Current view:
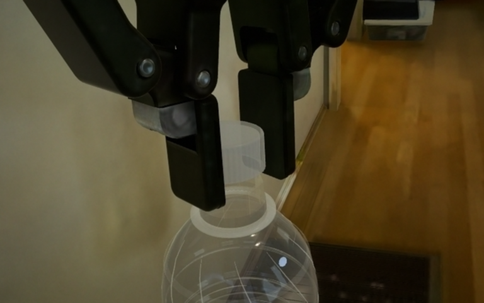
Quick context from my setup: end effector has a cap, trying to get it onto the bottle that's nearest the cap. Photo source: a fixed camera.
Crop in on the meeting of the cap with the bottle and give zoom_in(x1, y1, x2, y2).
zoom_in(140, 90, 290, 240)
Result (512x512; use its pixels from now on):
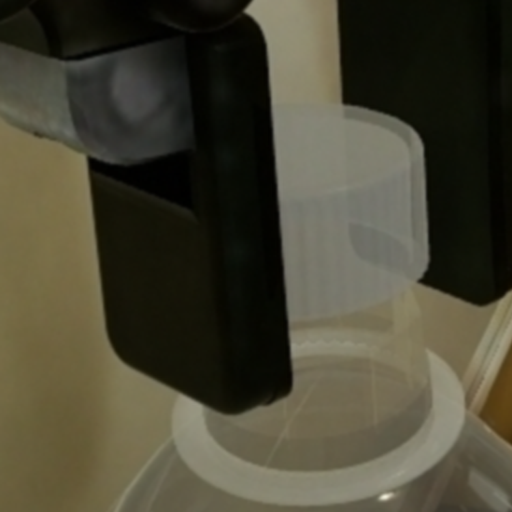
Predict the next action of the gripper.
Tilt the cap's rear end 7° closer to the camera, pivoting on its bottom. Move the cap 1.6 mm right and 1.5 mm closer to the camera. Then slide it straight on.
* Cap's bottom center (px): (290, 264)
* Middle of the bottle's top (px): (309, 306)
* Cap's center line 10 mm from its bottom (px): (285, 174)
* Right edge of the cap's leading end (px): (428, 255)
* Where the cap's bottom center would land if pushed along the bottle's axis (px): (293, 301)
